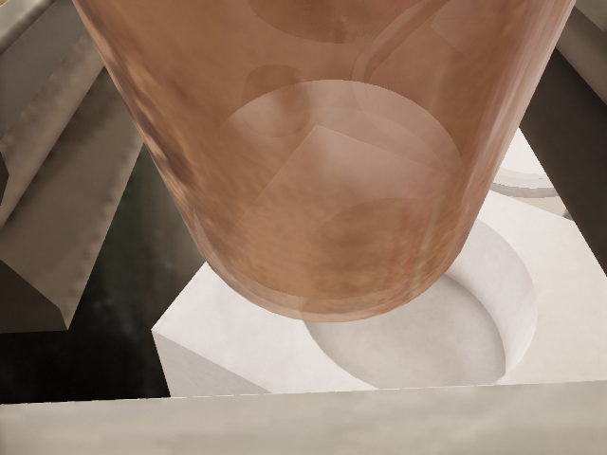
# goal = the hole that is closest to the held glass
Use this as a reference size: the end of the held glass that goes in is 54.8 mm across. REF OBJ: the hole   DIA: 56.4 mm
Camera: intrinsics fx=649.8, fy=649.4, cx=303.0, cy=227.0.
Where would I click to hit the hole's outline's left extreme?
x=297, y=263
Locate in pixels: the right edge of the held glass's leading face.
x=467, y=221
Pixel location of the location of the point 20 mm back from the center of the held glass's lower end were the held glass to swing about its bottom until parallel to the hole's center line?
x=336, y=117
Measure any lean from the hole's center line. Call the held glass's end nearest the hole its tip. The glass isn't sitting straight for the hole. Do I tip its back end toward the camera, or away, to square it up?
Away
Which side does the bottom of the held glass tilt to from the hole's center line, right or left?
right
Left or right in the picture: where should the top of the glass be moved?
Right
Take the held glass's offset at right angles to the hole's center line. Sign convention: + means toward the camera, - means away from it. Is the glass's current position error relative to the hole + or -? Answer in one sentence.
The error is +.
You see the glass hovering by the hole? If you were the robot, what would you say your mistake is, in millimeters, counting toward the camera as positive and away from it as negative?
+11 mm
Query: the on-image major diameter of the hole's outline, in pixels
246
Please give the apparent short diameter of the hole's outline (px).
195
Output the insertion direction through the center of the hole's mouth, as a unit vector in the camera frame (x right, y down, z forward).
[-0.03, 0.64, 0.77]
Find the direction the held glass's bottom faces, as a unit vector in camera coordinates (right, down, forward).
[0.05, 0.54, 0.84]
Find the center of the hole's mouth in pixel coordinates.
x=415, y=286
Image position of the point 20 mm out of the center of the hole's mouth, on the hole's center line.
x=430, y=232
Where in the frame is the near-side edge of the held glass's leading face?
x=300, y=323
